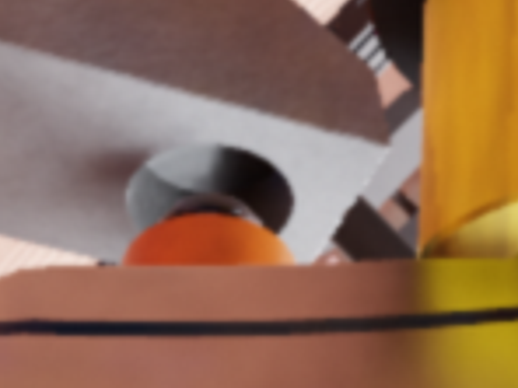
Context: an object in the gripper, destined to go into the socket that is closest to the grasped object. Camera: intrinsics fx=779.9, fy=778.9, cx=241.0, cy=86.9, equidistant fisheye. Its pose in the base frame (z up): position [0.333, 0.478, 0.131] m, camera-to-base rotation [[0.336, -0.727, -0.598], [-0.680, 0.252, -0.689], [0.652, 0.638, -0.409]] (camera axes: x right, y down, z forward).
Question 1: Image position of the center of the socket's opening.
(209, 204)
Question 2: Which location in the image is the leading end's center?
(209, 226)
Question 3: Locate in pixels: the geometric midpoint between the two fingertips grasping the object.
(206, 297)
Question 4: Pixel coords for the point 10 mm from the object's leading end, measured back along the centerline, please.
(208, 263)
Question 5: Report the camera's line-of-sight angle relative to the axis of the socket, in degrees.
48 degrees
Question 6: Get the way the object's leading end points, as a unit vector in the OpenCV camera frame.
[-0.02, -0.55, 0.84]
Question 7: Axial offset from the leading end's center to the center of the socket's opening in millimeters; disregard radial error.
5.7 mm
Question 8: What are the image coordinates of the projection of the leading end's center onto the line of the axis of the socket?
(209, 226)
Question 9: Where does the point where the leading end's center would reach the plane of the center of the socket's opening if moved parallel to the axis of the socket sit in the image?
(210, 205)
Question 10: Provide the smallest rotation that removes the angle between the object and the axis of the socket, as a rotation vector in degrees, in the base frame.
[1, -5, 4]
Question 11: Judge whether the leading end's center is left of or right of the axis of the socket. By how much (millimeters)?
Right, 0.1 mm
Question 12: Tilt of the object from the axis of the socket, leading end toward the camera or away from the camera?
Away
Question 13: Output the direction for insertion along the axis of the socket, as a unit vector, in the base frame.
[0.00, -0.69, -0.72]
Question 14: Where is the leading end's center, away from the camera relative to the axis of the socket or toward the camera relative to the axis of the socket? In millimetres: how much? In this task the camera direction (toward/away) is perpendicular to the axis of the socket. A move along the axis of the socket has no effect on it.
Away, 0.1 mm
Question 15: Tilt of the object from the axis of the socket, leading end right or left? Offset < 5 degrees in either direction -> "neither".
neither
